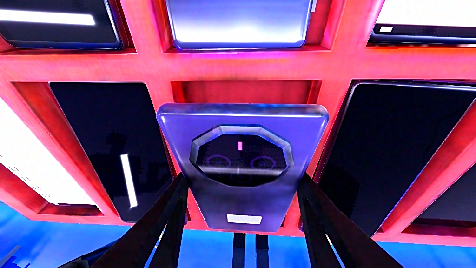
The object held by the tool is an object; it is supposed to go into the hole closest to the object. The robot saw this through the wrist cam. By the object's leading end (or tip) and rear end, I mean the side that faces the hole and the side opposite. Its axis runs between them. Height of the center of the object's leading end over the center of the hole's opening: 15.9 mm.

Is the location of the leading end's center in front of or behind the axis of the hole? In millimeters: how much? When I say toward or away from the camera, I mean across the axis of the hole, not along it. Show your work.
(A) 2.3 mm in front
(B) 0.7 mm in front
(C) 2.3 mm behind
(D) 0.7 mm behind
Leading end at (242, 188), hole at (243, 175)
Gap along the axis ≈ 15.9 mm
Pushed straight in, it lands at (243, 173)
Its miss has a component of 1.8 px toward the viewer
Scale that way ≈ 0.78 px/mm
Offset = 1.8 / 0.78 = 2.3 mm
=> A
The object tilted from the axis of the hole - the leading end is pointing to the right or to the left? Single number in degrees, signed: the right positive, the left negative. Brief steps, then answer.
Leading end at (242, 188)
10 mm back along its center line: (241, 200)
If it were straight, that would be at (241, 199)
The difference has a component of 0.1 px to the right
At about 1.33 px/mm, that's 0.1 / 1.33 = 0.1 mm
Its rear end leans asin(0.1 / 10) = 1° that way, so its leading end points to the left
=> -1
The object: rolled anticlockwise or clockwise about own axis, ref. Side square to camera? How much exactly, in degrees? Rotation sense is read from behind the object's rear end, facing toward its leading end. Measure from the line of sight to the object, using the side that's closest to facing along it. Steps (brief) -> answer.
Across its leading end, its midline runs from (194, 186) to (291, 190)
Square to the camera, that would run from (194, 185) to (291, 191)
So it's rolled about 2° anticlockwise
=> 2° anticlockwise
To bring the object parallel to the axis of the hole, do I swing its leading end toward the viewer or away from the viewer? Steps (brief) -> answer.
If it were straight, the object would be seen about 52° from end-on
It's seen about 63° from end-on
Its rear end leans 63 - 52 = 11° away from the viewer, so its leading end points toward the viewer
=> away
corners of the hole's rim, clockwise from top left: (169, 79), (322, 79), (283, 227), (204, 222)
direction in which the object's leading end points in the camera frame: [0.06, -0.71, 0.70]
